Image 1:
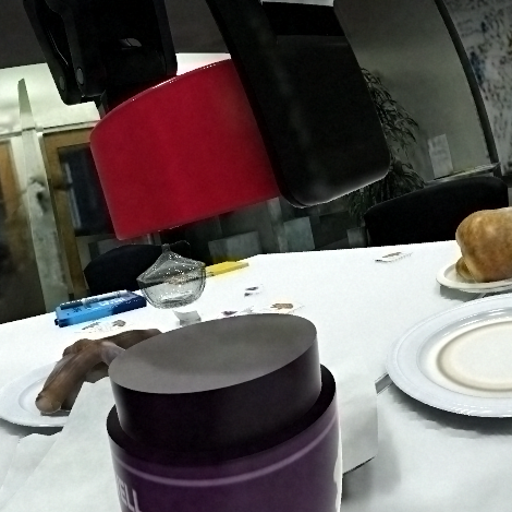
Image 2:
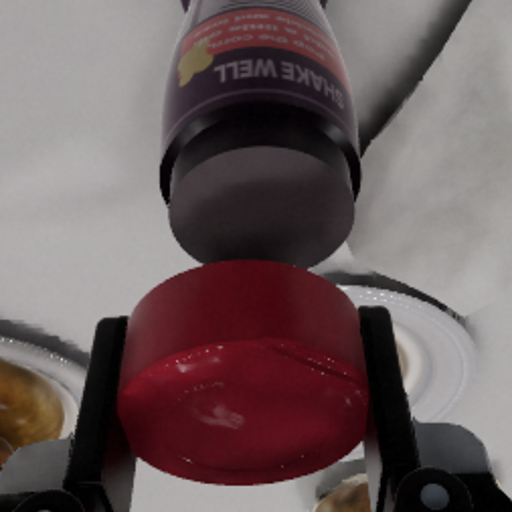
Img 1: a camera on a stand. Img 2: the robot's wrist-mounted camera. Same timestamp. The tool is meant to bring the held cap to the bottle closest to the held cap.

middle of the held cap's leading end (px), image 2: (246, 340)
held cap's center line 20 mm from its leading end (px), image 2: (246, 424)
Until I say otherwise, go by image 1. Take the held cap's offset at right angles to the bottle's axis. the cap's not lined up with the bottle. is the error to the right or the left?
to the right
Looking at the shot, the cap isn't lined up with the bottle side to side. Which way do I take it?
Left
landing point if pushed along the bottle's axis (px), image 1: (264, 333)
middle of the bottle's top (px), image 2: (262, 218)
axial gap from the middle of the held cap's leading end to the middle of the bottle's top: 26 mm
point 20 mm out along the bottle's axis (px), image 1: (192, 247)
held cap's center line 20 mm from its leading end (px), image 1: (208, 106)
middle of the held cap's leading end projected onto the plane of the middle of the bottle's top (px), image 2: (245, 249)
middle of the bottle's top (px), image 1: (211, 346)
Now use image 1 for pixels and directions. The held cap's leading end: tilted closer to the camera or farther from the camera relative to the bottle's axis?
farther
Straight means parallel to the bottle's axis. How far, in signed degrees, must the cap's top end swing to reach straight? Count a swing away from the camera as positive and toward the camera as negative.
+2°
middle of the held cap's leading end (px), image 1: (240, 204)
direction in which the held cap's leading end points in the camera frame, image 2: [-0.07, -0.69, 0.72]
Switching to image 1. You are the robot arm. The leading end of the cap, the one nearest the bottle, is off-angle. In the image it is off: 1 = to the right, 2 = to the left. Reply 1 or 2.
1
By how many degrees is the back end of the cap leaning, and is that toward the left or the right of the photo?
3°, toward the left.
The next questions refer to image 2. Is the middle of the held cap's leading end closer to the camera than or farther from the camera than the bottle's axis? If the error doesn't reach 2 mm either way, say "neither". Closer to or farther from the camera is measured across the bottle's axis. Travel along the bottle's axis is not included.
farther
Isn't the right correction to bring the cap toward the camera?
Yes
